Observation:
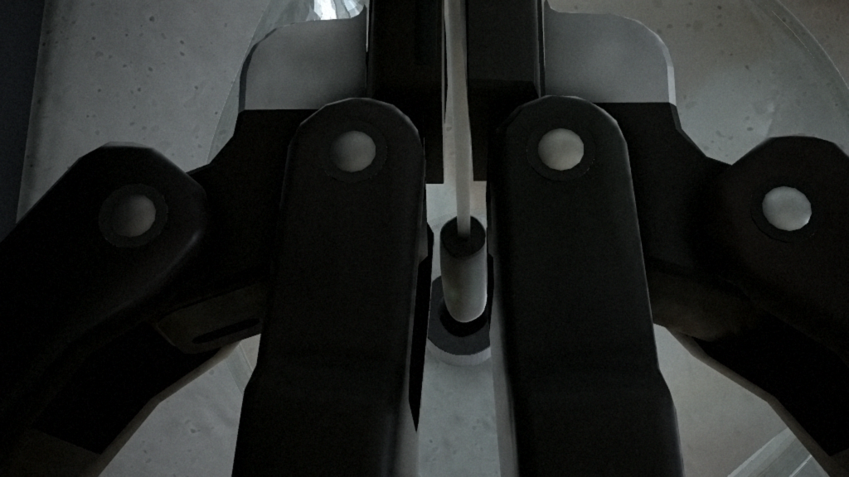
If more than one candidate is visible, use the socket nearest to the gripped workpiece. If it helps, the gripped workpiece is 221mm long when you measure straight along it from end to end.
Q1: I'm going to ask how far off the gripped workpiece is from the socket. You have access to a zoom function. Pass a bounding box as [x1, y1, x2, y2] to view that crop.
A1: [390, 260, 500, 370]
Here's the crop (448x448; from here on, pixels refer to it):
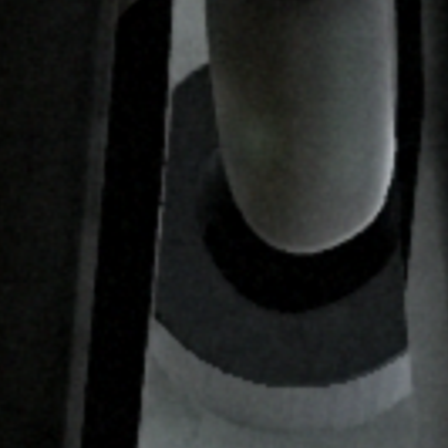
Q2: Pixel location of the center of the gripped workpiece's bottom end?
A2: (307, 178)
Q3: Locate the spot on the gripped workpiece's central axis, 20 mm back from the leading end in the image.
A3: (306, 121)
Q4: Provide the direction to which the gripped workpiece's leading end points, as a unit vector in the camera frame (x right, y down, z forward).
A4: [0.04, 0.27, 0.96]
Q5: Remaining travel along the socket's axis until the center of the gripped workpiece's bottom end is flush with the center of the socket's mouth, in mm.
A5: Hard to tell from nearly end-on: roughly 23 to 57 mm. A look from the side would help.
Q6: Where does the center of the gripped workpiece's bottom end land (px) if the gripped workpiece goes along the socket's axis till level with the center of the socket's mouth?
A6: (304, 243)
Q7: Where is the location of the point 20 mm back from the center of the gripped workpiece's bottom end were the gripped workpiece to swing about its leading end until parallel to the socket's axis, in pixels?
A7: (310, 123)
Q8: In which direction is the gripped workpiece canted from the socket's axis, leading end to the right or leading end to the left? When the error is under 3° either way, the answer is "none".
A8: none
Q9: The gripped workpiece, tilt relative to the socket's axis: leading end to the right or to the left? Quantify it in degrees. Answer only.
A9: 1° right
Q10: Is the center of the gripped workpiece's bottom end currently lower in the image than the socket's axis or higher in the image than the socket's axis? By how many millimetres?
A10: 2.8 mm lower
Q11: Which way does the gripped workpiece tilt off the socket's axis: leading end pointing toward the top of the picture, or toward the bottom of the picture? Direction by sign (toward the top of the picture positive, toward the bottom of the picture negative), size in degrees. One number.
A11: -1
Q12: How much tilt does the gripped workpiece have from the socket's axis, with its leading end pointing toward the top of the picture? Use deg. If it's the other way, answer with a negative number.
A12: -1
